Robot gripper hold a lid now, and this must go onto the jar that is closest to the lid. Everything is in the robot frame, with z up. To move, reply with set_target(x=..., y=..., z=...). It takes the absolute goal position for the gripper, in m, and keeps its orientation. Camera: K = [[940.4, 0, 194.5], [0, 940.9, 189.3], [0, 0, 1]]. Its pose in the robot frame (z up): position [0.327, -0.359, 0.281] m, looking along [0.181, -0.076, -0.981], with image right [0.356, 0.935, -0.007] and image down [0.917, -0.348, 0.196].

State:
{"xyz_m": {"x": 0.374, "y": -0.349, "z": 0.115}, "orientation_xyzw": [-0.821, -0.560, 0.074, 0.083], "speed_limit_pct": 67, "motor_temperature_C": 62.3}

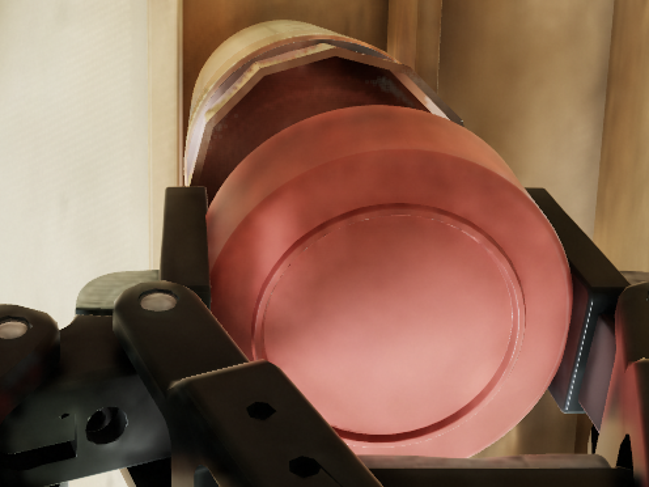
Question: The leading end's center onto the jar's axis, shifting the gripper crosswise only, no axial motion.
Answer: set_target(x=0.362, y=-0.349, z=0.115)
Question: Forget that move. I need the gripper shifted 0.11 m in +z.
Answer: set_target(x=0.374, y=-0.349, z=0.225)
